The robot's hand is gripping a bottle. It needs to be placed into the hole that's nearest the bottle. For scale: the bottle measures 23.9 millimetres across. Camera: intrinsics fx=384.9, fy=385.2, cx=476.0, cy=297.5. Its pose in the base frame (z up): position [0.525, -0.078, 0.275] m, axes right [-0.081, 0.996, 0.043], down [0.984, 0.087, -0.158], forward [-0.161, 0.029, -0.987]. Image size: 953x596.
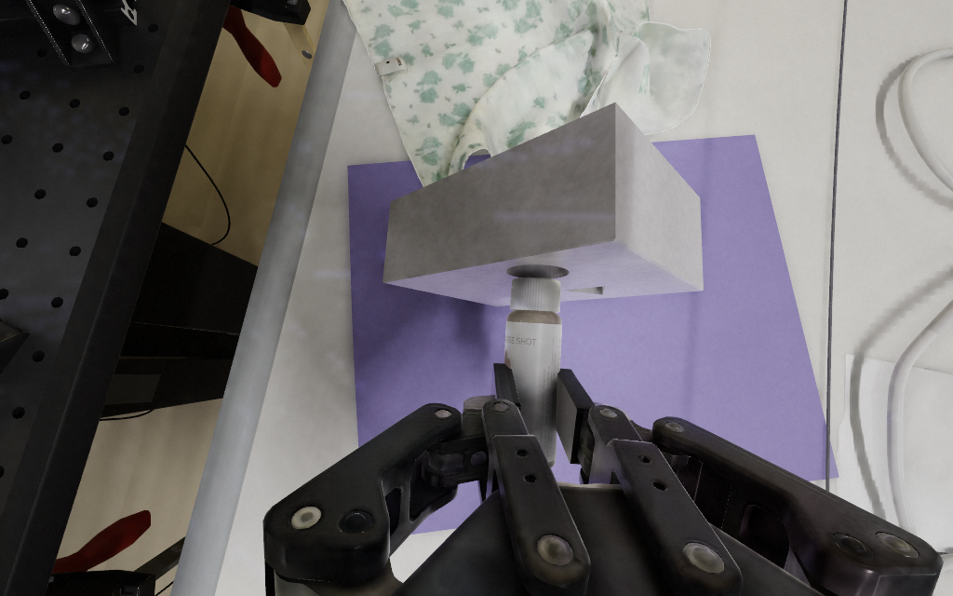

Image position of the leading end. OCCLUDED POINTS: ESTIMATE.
(536, 280)

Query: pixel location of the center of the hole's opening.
(537, 272)

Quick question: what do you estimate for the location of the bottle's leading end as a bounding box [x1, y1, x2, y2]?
[511, 277, 560, 282]

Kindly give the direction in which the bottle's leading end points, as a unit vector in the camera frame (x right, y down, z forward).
[0.06, -1.00, 0.05]

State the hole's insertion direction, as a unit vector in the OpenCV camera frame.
[0.06, -0.99, 0.16]

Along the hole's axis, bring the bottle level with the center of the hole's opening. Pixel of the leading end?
(536, 273)

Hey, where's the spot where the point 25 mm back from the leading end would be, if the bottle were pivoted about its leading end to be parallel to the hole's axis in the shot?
(534, 337)

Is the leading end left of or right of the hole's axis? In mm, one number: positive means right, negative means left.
-0.3

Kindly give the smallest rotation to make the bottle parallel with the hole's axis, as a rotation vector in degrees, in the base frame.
[0, -6, 0]

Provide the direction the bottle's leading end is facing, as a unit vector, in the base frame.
[-0.99, -0.03, 0.11]

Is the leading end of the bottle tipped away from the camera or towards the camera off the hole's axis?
Towards

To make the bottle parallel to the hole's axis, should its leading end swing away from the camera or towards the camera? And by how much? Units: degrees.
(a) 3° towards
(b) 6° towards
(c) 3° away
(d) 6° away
d

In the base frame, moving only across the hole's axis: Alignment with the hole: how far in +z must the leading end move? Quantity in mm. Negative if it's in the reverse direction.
2.7
